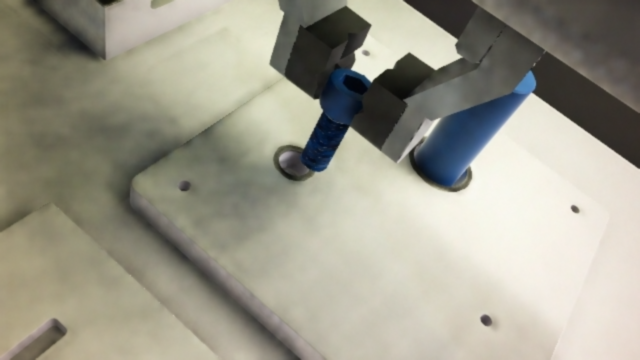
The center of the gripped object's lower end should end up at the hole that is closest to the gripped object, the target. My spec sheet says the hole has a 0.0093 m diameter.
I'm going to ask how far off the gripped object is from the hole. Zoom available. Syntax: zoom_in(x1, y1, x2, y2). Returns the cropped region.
zoom_in(230, 80, 380, 230)
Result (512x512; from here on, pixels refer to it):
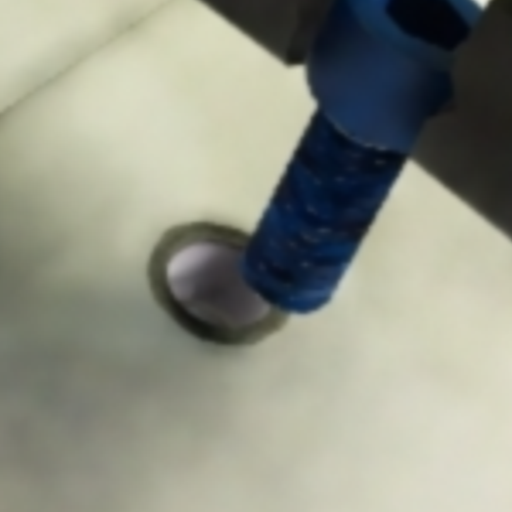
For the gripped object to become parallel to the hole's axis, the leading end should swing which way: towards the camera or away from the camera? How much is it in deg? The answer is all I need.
away, 8°
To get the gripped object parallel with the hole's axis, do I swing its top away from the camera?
no
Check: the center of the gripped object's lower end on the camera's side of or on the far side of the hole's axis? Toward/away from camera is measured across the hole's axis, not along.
camera's side
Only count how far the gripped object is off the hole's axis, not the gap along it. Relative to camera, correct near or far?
Far
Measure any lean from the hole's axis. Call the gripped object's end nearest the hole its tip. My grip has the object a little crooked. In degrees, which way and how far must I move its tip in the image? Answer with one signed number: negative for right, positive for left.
-2°
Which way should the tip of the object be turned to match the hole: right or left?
Right
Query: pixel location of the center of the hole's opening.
(221, 282)
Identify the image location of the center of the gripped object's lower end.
(284, 280)
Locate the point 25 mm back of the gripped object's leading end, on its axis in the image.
(408, 45)
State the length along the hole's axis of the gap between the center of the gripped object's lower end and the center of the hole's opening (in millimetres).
5.8 mm
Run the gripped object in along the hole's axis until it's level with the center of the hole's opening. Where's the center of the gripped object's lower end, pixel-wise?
(264, 322)
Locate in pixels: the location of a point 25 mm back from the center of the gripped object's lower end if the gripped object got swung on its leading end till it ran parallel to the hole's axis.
(385, 68)
